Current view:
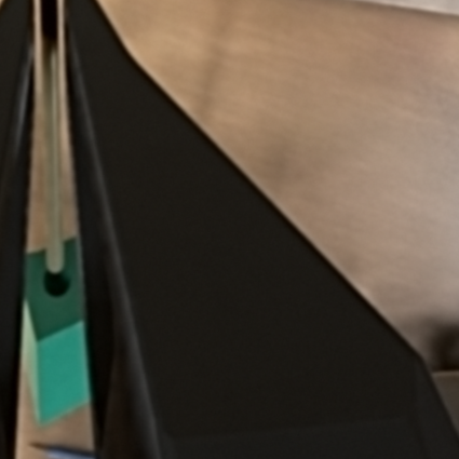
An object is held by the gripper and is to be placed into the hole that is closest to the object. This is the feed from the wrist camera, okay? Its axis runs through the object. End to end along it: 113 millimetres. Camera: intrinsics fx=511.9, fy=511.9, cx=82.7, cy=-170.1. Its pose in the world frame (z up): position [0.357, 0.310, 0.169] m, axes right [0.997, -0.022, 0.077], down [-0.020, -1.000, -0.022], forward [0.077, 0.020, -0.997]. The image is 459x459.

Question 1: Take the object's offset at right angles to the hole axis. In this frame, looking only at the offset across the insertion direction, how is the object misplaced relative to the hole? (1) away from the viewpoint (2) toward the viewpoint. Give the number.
2
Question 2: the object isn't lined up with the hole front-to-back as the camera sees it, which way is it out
forward, toward the camera
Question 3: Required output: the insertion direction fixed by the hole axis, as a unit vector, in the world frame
[0.00, -0.96, -0.30]
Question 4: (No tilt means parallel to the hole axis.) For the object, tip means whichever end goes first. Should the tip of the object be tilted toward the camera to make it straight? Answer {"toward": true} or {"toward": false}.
{"toward": false}
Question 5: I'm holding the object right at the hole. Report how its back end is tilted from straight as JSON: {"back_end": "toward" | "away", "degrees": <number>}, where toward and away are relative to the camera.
{"back_end": "away", "degrees": 2.5}
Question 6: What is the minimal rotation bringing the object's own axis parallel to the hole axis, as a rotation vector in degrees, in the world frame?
[3, 0, 0]
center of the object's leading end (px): (55, 265)
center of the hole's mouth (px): (57, 280)
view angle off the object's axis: 36.2 degrees
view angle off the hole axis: 32.7 degrees
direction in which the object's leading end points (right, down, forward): [0.01, 0.97, 0.23]
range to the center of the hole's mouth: 16.6 cm
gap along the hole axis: 8 mm
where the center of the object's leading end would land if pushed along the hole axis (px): (55, 288)
